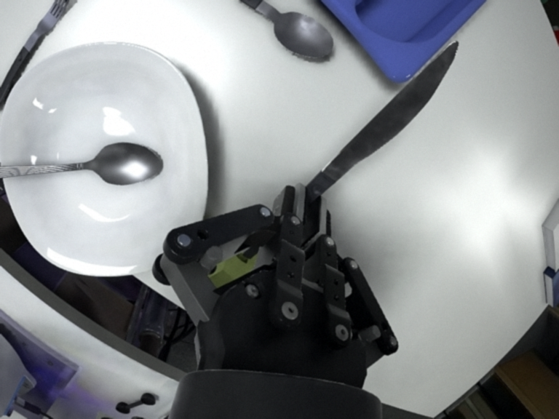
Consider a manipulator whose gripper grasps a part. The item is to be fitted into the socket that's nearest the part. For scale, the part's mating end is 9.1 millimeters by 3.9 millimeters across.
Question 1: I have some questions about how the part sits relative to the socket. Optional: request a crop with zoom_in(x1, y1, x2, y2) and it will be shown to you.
zoom_in(180, 210, 280, 310)
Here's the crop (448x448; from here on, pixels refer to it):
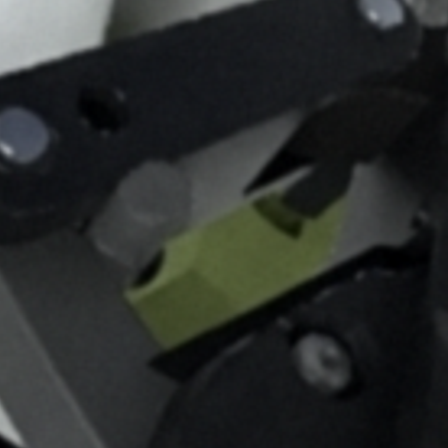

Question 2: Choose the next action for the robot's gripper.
Tilt the part's rear end 8° toward the bottom of the picture and 11° further from the camera, pivoting on its leading end. Then push it straight in.
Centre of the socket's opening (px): (277, 211)
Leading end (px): (296, 208)
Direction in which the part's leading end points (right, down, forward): [-0.54, 0.55, 0.64]
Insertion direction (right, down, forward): [-0.72, 0.49, 0.50]
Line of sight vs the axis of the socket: 49°
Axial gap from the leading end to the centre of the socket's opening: 4.0 mm
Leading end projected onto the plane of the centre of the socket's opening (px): (282, 216)
